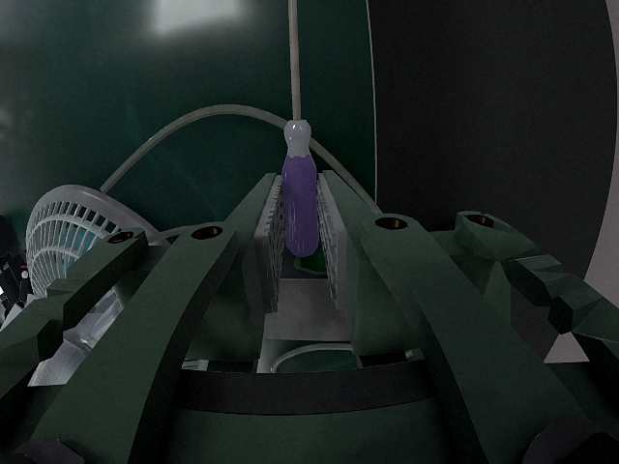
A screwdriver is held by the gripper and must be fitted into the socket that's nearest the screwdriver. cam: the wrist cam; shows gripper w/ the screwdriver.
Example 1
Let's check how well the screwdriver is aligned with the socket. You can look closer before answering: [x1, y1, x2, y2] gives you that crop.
[250, 140, 430, 320]
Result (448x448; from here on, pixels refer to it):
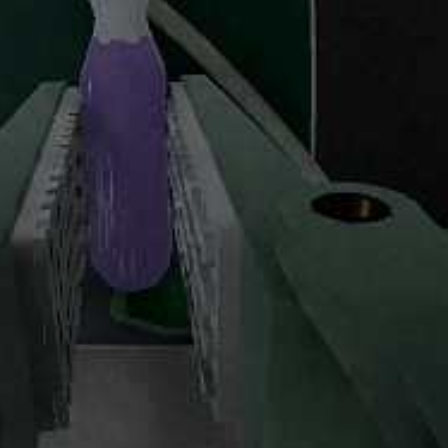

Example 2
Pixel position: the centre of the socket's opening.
(178, 298)

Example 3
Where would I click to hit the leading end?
(133, 277)

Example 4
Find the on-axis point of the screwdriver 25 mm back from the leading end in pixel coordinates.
(127, 159)

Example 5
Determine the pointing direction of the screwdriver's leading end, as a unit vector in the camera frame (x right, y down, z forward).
[0.03, 0.88, 0.48]

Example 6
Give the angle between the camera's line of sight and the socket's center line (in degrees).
62

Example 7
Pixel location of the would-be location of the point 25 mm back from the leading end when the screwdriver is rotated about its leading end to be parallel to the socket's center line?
(125, 154)

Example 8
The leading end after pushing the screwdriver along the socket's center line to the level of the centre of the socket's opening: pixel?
(133, 280)

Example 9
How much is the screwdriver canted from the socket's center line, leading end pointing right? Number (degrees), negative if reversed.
-1

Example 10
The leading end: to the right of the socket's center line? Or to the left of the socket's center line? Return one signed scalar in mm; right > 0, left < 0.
-8

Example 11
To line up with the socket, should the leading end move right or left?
right

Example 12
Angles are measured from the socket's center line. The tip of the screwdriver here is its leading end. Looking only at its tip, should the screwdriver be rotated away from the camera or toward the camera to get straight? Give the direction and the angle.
Toward the camera, 6°

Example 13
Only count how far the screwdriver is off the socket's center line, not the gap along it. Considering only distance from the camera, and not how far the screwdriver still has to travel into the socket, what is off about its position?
It is too far from the camera

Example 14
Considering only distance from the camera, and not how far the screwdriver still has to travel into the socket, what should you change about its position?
Move it closer to the camera

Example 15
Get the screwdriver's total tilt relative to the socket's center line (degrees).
6
